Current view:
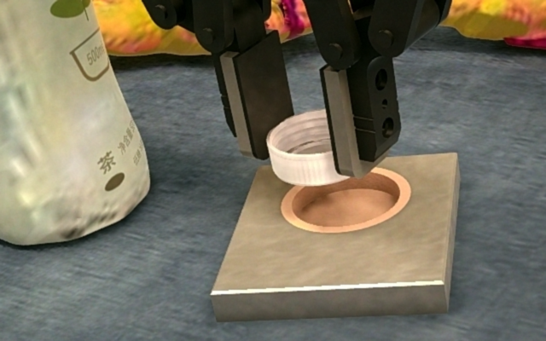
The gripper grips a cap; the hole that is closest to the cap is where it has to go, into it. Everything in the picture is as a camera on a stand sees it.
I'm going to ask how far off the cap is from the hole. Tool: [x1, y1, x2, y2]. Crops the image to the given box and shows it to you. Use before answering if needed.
[240, 70, 500, 330]
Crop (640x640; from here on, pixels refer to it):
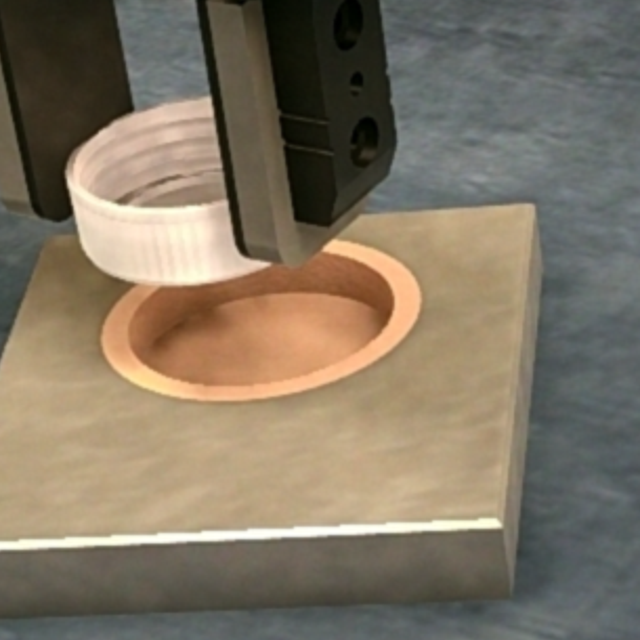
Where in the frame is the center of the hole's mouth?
(260, 315)
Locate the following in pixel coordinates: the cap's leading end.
(203, 229)
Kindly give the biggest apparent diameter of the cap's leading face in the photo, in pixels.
245
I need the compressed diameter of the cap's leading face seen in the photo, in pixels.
113
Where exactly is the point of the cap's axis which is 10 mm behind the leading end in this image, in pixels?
(192, 161)
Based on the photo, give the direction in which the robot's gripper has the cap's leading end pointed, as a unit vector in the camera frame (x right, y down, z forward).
[0.16, 0.87, 0.46]
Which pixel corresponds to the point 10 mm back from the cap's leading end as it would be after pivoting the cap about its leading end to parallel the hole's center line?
(191, 161)
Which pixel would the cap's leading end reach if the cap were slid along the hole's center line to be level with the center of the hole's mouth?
(224, 348)
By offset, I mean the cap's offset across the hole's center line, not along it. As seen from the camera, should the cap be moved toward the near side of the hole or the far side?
far
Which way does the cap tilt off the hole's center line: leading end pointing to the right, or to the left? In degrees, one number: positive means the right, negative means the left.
0
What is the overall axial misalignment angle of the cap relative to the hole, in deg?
0
